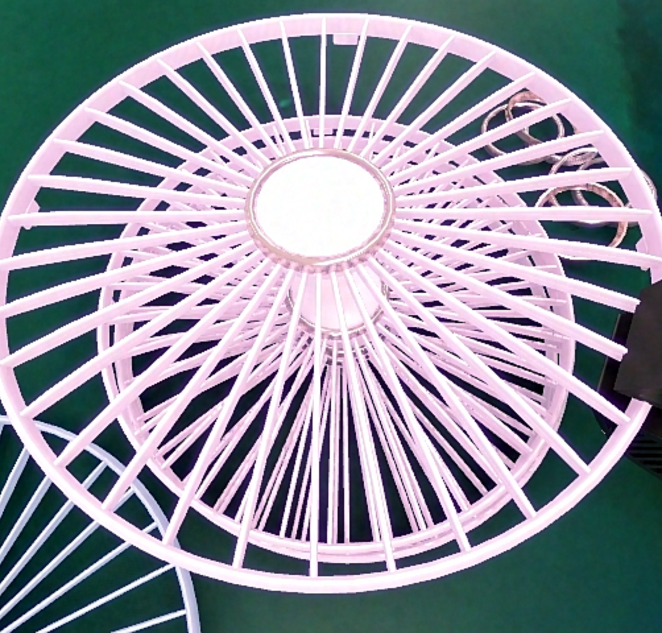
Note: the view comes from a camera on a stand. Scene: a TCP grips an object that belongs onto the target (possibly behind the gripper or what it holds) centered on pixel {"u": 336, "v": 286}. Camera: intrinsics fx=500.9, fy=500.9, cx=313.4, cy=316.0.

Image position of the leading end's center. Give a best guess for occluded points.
(321, 236)
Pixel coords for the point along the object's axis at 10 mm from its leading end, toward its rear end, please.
(320, 208)
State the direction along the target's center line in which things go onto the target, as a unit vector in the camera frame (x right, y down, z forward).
[-0.01, 0.39, 0.92]
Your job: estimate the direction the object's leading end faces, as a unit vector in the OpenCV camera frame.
[0.04, 0.46, 0.89]
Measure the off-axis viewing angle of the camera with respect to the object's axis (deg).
37
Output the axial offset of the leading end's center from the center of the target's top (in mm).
33.2
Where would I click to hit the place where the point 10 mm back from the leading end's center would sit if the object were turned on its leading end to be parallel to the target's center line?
(322, 211)
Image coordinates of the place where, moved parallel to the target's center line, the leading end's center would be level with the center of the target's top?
(318, 299)
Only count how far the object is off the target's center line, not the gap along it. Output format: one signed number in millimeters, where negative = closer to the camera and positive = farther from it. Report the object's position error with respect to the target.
-4.6
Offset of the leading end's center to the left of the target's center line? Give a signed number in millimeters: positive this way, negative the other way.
4.9
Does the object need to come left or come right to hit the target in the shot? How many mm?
Right, 4.9 mm
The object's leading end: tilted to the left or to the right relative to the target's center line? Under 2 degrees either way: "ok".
right
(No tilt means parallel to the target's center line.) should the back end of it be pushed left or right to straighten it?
right
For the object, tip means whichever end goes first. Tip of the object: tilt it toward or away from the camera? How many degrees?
Away, 4°
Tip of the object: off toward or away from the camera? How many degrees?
Toward, 4°
